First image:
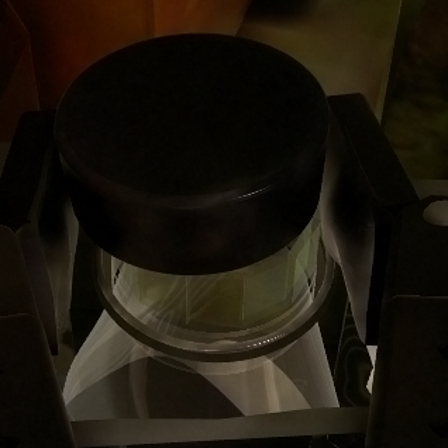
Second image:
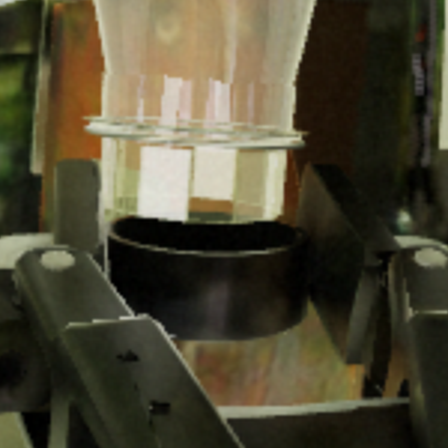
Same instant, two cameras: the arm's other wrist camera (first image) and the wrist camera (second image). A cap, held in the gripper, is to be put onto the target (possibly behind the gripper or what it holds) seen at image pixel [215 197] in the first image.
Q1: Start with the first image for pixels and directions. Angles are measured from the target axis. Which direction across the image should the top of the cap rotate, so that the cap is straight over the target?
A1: Right

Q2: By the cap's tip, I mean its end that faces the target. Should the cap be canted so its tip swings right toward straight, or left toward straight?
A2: Left

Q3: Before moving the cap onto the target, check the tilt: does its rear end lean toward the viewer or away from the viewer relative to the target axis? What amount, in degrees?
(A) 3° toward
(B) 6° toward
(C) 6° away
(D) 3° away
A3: D

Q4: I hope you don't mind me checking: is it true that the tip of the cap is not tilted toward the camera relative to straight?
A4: No

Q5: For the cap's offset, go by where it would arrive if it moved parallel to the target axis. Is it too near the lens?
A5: Yes

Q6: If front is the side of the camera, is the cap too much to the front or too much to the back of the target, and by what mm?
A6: Too much to the front, 0.8 mm.
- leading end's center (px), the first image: (195, 185)
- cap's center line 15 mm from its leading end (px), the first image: (189, 108)
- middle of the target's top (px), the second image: (189, 208)
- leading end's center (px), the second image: (205, 228)
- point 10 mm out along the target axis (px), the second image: (184, 262)
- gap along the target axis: 3.5 mm
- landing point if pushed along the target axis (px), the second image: (207, 209)
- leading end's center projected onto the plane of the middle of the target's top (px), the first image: (194, 200)

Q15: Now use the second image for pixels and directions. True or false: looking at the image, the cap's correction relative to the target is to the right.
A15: False

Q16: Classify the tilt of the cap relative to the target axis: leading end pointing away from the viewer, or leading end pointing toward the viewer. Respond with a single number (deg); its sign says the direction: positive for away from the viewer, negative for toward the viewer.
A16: -3

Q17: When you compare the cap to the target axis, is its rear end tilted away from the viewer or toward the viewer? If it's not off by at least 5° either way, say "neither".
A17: neither
